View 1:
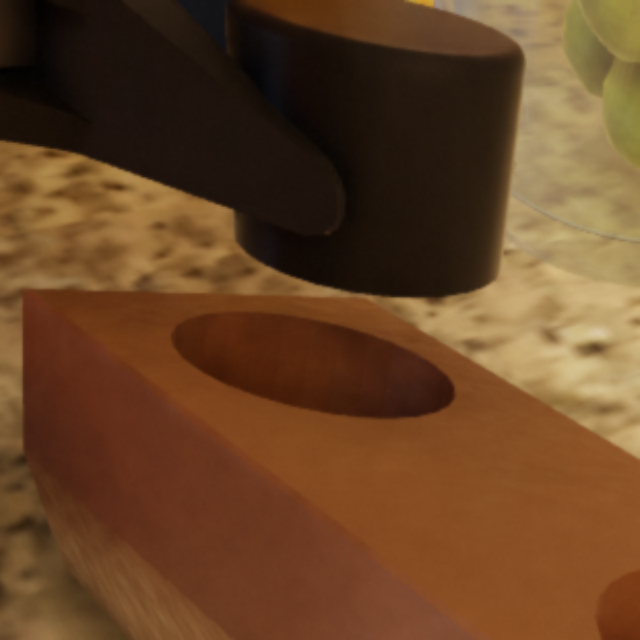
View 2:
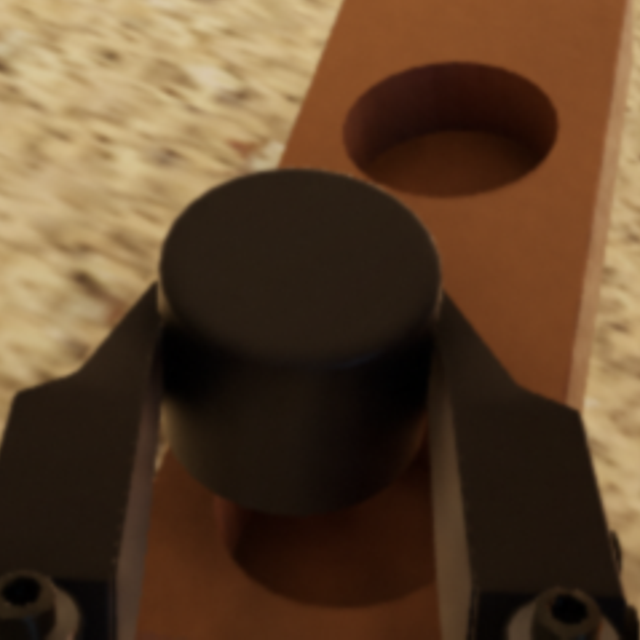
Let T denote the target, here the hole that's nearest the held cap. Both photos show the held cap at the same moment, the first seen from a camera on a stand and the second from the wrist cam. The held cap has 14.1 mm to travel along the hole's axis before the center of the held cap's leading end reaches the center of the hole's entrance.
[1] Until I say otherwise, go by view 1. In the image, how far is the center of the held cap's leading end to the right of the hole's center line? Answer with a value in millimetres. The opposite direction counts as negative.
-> 4

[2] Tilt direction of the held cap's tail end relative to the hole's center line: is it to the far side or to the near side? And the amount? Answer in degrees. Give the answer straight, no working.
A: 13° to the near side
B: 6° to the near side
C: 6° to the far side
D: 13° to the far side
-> B

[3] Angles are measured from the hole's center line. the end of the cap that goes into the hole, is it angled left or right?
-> right

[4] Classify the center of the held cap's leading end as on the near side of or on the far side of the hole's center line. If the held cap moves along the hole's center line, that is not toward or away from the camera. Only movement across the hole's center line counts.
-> Far side

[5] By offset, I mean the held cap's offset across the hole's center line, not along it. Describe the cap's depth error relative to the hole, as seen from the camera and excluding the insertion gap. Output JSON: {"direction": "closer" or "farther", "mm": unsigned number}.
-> {"direction": "farther", "mm": 4}
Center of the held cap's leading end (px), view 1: [371, 245]
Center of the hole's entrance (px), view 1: [319, 361]
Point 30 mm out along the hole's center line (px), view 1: [356, 95]
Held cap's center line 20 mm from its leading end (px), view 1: [379, 59]
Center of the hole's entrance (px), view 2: [349, 488]
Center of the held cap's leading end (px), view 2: [293, 405]
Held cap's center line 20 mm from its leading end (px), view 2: [299, 282]
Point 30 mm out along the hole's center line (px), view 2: [323, 310]
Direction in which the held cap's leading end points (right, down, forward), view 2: [-0.03, 0.82, 0.57]
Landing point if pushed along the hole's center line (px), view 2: [306, 485]
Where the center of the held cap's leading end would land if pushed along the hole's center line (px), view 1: [354, 359]
